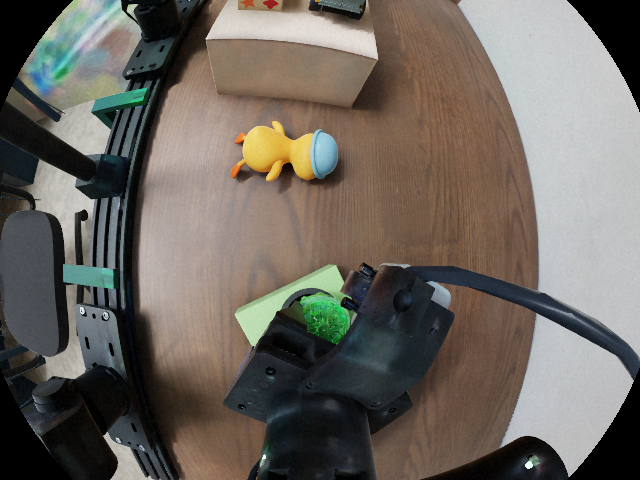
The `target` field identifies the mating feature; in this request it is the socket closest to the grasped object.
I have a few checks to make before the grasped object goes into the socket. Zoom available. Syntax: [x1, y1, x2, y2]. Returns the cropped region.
[260, 260, 370, 370]
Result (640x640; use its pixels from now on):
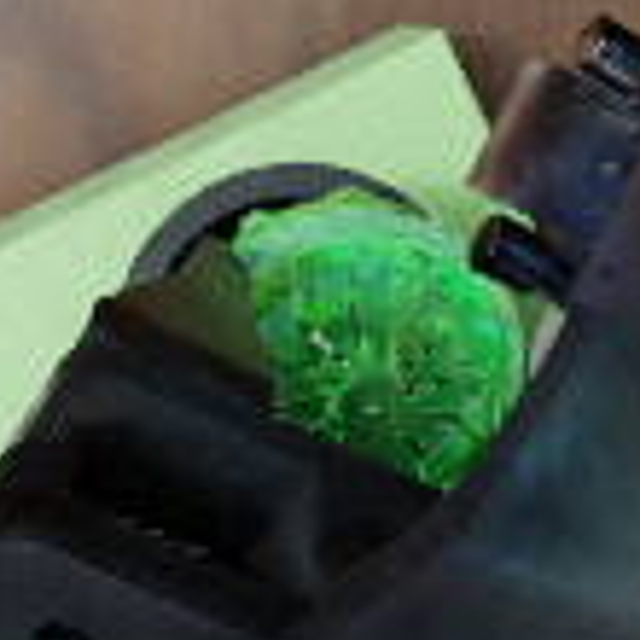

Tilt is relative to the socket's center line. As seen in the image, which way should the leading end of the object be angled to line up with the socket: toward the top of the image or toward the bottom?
bottom

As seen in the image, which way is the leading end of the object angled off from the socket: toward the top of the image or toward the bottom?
top

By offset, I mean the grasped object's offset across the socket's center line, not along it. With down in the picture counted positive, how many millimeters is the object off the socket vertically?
-5.7 mm

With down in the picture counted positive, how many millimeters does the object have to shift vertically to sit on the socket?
5.7 mm

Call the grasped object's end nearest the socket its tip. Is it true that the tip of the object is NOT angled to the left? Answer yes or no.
yes

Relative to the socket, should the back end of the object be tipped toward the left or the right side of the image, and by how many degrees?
Toward the right side, 3 degrees

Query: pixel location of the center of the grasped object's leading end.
(336, 332)

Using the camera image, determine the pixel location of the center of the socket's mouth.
(296, 342)

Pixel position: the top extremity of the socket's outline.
(296, 195)

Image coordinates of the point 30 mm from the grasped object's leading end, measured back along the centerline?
(368, 398)

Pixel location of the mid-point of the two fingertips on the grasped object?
(345, 342)

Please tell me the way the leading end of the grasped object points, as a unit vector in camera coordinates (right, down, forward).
[-0.16, 0.00, 0.99]

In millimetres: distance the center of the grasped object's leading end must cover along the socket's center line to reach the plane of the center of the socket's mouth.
Unclear from this far: about 5 to 30 mm. A closer look would settle it.

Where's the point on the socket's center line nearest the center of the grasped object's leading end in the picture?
(314, 366)

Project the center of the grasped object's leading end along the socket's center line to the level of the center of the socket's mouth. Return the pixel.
(317, 310)
